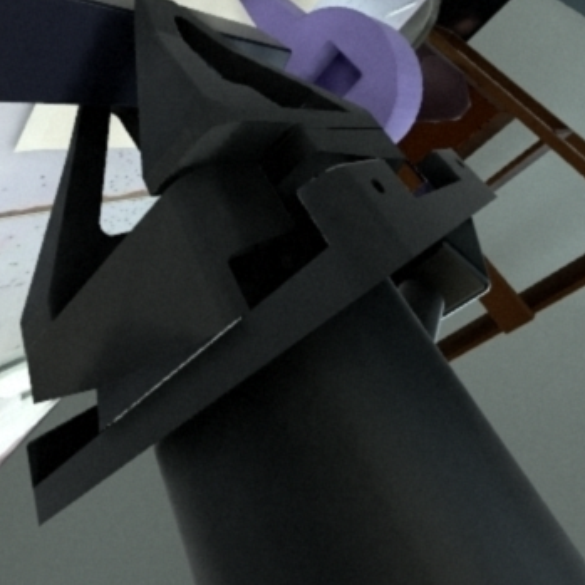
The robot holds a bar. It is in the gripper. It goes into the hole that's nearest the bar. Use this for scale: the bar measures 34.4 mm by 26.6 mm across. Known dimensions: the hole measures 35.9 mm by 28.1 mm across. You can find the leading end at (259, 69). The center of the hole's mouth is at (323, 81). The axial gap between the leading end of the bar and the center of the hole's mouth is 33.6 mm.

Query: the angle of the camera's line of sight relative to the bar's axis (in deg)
39°
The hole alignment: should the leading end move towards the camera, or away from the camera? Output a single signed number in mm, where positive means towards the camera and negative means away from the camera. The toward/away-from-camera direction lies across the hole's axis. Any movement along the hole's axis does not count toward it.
16
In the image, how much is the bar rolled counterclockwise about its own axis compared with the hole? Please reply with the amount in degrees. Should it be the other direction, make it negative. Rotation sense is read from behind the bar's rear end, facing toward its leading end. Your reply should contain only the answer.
13
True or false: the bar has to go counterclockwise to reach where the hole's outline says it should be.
False.
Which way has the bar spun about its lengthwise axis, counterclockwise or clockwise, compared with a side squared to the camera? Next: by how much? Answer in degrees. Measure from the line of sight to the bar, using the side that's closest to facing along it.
clockwise, 22°
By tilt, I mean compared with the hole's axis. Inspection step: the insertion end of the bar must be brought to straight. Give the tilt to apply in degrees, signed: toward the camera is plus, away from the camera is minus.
3°
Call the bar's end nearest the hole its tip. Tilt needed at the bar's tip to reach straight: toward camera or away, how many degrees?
Toward, 3°
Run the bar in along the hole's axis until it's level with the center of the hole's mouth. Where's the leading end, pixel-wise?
(299, 75)
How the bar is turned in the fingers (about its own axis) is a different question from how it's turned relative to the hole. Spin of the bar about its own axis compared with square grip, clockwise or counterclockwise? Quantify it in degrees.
counterclockwise, 15°
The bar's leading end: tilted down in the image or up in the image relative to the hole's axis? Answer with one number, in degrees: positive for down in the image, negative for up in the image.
0
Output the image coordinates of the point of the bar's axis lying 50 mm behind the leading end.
(183, 56)
